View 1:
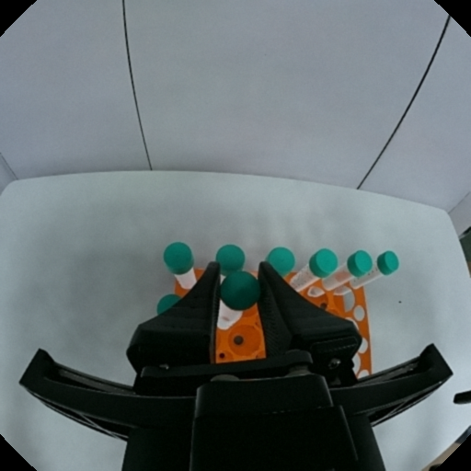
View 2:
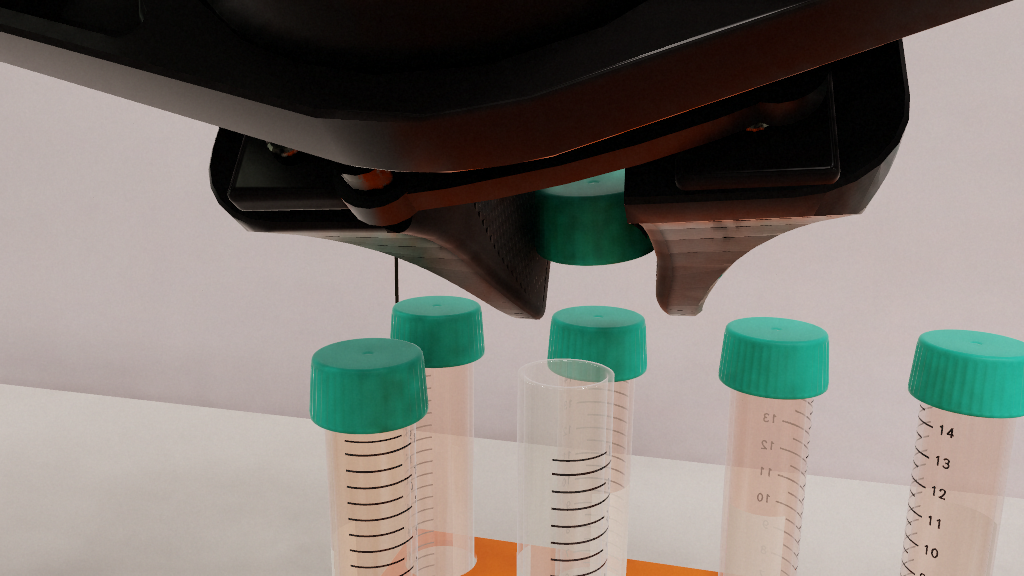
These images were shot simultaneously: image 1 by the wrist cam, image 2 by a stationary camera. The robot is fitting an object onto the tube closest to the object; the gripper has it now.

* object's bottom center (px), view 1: (239, 291)
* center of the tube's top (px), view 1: (229, 309)
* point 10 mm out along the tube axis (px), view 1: (230, 307)
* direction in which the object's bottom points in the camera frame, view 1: [-0.03, 0.31, 0.95]
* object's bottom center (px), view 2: (597, 244)
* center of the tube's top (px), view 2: (566, 372)
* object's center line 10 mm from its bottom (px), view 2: (593, 188)
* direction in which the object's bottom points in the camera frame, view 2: [0.10, 0.93, 0.36]
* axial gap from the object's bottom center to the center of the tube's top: 21.2 mm
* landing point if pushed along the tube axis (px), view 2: (594, 361)
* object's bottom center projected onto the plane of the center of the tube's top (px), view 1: (235, 299)

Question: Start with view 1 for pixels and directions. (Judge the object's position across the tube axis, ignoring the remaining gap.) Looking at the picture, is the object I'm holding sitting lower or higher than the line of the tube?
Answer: higher

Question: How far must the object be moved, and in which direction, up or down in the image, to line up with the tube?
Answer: 7.0 mm down

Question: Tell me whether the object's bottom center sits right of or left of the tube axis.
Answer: right

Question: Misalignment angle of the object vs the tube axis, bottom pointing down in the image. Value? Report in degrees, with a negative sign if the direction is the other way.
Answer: -10

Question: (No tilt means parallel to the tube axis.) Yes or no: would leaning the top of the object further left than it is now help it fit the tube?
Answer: no

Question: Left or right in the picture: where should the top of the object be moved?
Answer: Right

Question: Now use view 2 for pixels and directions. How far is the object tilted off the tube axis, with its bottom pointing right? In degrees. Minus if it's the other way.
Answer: 5

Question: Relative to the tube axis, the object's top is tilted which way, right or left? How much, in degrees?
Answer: left, 5°

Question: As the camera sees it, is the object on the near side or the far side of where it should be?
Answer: the far side

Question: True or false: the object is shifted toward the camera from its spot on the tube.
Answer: False
